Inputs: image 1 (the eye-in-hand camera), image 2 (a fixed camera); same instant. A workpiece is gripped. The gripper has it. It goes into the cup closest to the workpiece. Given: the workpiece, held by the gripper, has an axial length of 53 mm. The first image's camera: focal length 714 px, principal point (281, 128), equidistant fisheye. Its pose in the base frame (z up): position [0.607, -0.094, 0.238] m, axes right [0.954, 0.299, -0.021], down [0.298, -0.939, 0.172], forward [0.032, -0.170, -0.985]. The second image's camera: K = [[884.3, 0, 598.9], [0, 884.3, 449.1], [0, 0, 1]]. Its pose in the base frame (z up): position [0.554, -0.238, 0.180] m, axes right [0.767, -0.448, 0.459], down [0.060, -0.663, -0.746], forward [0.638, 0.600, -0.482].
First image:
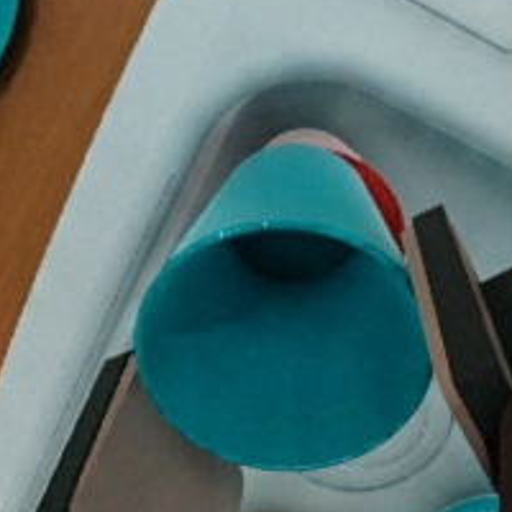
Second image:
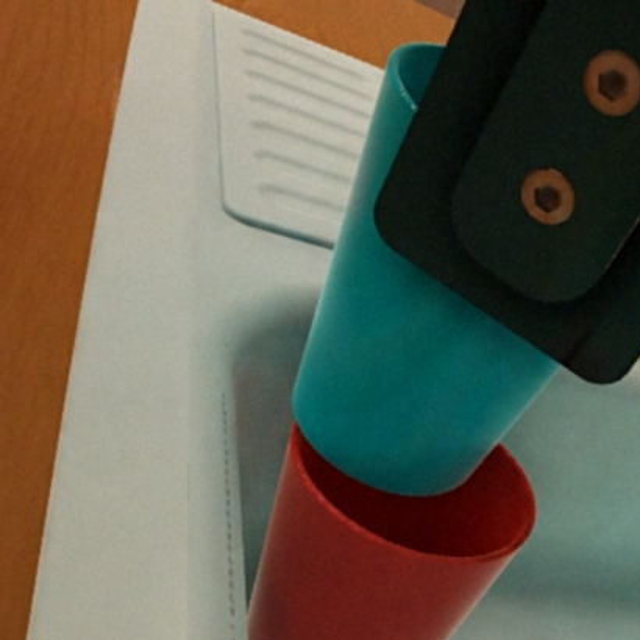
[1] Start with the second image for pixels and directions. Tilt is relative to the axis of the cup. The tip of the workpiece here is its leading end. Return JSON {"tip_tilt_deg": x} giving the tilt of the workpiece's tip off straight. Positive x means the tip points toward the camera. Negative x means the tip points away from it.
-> {"tip_tilt_deg": -4}
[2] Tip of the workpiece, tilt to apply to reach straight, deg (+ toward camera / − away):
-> 4°
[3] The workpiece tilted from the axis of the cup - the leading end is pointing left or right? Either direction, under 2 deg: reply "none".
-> Left
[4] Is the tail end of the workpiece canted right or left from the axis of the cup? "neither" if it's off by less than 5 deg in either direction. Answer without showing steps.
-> neither
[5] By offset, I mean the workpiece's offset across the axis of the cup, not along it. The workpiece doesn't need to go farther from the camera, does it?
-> No, it doesn't.
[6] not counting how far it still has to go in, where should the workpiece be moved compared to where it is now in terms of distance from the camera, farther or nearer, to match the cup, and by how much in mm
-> nearer, 2 mm
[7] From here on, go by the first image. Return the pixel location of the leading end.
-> (295, 215)
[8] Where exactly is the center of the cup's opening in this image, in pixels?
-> (308, 244)
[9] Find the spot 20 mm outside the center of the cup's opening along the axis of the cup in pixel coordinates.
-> (310, 279)
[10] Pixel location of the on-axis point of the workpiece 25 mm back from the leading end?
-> (291, 270)
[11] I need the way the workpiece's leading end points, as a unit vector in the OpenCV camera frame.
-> [0.05, -0.26, 0.96]
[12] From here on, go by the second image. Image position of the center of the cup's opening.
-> (421, 467)
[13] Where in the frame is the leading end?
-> (388, 424)
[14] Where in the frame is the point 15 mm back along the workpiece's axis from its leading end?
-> (425, 355)
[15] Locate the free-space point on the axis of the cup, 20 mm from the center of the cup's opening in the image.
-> (468, 370)
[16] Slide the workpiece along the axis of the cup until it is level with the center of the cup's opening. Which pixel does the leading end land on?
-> (381, 440)
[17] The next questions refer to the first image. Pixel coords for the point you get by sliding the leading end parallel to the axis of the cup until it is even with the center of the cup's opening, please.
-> (295, 210)
